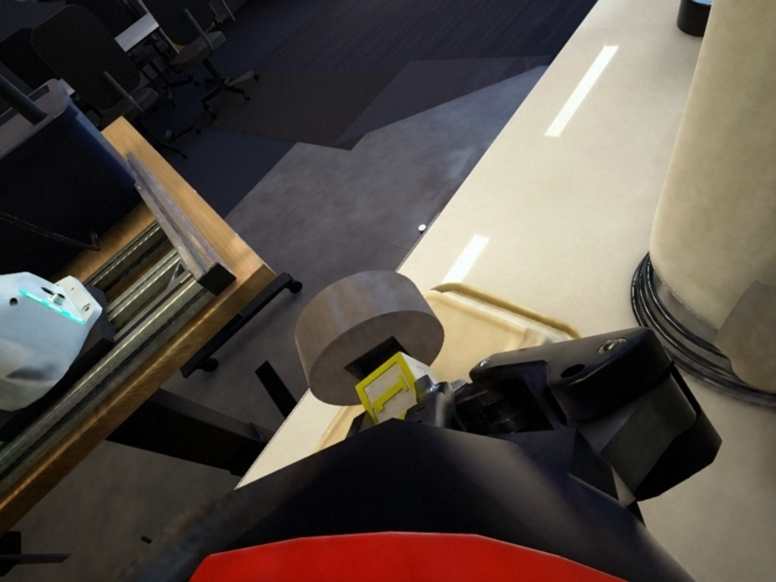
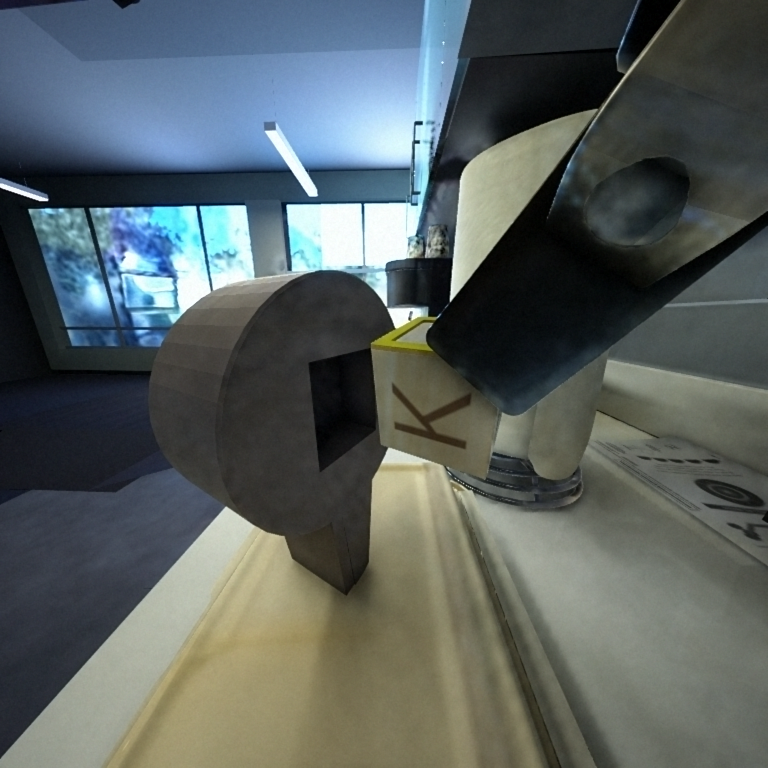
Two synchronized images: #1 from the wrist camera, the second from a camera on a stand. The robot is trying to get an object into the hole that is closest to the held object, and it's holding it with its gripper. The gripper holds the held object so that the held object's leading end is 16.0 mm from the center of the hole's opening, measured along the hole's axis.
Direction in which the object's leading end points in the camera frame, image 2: [-0.87, -0.17, 0.47]
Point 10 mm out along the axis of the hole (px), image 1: (387,378)
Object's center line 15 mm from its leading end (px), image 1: (406,400)
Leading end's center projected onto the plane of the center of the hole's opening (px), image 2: (357,371)
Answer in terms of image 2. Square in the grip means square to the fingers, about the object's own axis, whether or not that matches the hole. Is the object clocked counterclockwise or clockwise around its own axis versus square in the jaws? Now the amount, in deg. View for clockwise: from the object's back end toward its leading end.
Counterclockwise, 14°
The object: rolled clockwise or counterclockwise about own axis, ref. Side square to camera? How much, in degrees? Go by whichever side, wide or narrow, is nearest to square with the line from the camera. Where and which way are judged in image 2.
Counterclockwise, 29°
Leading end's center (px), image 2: (399,377)
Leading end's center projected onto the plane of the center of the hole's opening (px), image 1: (381,351)
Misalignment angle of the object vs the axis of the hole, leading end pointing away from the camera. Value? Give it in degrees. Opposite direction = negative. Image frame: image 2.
-1
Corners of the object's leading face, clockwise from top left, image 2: (369,343), (417,316), (418,398), (380,445)
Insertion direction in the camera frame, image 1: [-0.38, -0.66, 0.65]
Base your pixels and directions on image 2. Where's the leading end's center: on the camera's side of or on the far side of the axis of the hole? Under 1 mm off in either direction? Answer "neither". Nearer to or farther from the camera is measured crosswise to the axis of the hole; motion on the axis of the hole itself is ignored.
Far side
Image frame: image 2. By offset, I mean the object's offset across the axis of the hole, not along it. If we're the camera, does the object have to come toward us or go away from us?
toward us
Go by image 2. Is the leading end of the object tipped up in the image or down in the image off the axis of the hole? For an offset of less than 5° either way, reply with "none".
none
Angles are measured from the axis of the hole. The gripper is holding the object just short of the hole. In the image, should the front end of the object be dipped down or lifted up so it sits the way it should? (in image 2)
down
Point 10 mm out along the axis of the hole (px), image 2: (374,409)
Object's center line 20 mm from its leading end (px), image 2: (466,389)
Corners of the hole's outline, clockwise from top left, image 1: (342,367), (392,335), (414,359), (369,388)
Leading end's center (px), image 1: (393,375)
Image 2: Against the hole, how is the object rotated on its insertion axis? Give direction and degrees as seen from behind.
Anticlockwise 11°
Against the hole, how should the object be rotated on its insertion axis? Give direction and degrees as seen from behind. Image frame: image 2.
Clockwise 11°
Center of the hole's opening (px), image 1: (380,363)
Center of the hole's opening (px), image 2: (349,403)
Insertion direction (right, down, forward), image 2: [-0.86, -0.13, 0.49]
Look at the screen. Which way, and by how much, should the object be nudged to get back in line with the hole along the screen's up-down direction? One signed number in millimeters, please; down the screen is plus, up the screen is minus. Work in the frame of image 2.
+10.9 mm
